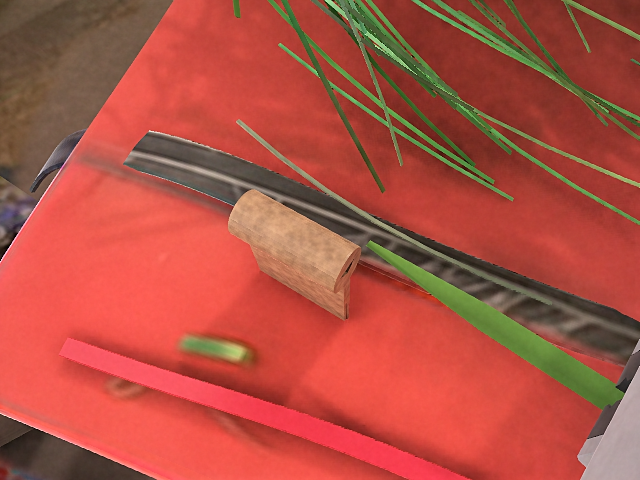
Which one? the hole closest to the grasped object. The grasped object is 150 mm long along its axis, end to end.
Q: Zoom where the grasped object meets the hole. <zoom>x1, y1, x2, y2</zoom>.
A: <zoom>340, 170, 460, 290</zoom>
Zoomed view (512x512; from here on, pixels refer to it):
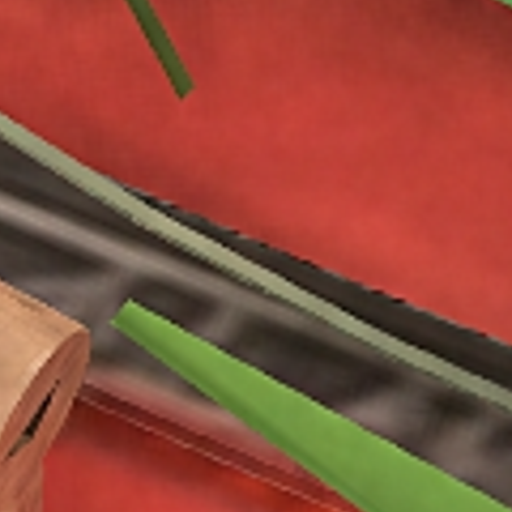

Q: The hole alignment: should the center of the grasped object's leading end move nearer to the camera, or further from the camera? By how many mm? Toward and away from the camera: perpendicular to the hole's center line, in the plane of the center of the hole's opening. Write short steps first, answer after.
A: Leading end at [119, 313], hole at [32, 428]
Gap along the axis ≈ 1.0 mm
Pushed straight in, it lands at [106, 306]
Its miss has a component of 5.4 px further from the camera
Scale that way ≈ 3.32 px/mm
Offset = 5.4 / 3.32 = 1.6 mm
=> Nearer, 1.6 mm

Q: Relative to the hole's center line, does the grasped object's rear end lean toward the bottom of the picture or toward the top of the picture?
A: Down
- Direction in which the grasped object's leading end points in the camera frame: [-0.80, -0.52, 0.31]
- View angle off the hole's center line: 77 degrees
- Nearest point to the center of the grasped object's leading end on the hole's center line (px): [45, 435]
